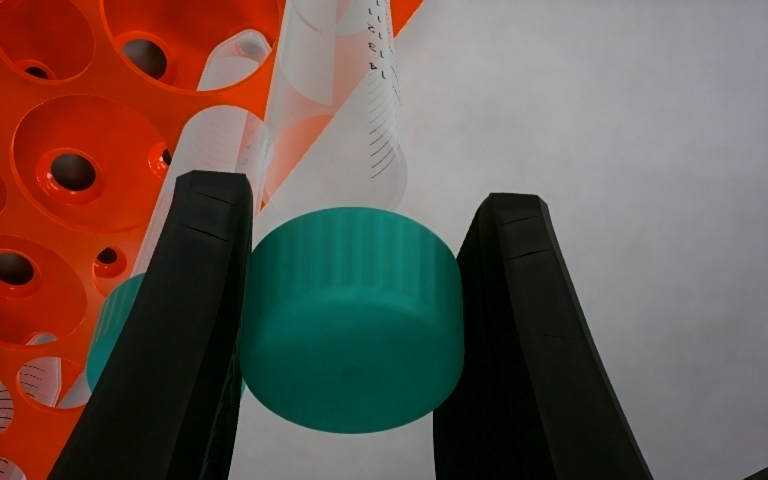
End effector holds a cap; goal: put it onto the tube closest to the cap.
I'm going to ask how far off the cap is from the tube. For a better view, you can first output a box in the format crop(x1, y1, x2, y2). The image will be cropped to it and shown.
crop(170, 70, 550, 450)
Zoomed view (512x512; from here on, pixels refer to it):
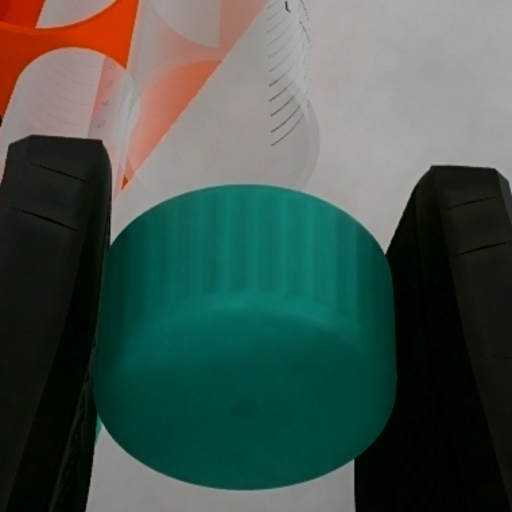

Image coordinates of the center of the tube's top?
(218, 143)

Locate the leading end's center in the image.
(246, 292)

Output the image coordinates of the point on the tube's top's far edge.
(217, 228)

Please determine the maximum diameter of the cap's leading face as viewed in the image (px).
294 px

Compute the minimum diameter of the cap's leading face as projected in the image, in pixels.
204 px

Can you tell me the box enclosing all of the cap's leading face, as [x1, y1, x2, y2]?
[99, 182, 392, 386]

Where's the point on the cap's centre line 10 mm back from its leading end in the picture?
(245, 400)

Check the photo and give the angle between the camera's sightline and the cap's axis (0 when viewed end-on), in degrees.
45.8 degrees

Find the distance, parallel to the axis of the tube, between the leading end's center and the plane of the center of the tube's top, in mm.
16 mm

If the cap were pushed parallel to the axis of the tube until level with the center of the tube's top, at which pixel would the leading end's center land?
(245, 173)

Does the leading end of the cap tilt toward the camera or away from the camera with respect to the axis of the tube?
Toward

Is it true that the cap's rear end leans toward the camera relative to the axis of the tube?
No

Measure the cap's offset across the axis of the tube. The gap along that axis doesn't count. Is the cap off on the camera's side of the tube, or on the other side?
the other side

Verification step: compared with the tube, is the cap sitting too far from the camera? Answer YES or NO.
YES

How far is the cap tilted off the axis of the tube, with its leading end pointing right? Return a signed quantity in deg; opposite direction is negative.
0.4
